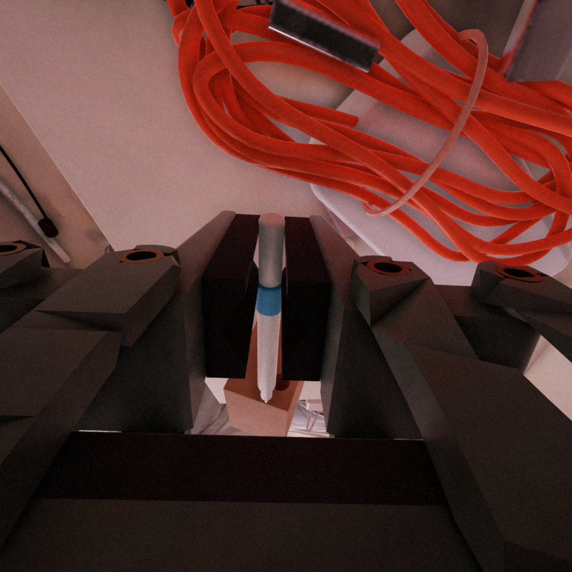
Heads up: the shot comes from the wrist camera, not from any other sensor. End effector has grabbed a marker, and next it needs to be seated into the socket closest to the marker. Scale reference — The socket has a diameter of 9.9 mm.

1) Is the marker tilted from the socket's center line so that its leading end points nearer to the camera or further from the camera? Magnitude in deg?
5° nearer
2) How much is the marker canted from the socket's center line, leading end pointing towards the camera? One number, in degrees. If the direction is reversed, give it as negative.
5
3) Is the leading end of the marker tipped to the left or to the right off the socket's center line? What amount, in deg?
0°
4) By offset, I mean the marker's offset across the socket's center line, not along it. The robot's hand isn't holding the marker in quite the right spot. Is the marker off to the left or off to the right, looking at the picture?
It's off to the left.
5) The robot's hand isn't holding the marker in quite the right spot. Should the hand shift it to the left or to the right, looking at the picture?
It should shift it to the right.
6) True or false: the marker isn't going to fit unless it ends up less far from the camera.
False
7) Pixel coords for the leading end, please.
[266, 401]
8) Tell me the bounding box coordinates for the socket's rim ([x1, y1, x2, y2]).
[271, 373, 289, 390]
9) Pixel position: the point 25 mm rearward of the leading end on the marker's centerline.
[267, 373]
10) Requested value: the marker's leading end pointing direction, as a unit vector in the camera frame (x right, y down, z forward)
[-0.06, 0.73, 0.68]
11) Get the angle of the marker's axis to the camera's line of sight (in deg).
28
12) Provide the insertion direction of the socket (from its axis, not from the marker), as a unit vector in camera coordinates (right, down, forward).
[-0.05, 0.68, 0.74]
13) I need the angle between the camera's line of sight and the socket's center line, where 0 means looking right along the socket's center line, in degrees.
26
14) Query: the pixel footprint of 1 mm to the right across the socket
1.9
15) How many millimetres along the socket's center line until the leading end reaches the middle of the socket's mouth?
6.0 mm
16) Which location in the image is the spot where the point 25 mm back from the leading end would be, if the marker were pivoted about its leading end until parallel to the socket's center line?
[266, 377]
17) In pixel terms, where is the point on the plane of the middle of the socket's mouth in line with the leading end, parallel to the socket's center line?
[266, 406]
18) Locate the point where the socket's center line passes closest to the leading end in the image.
[280, 376]
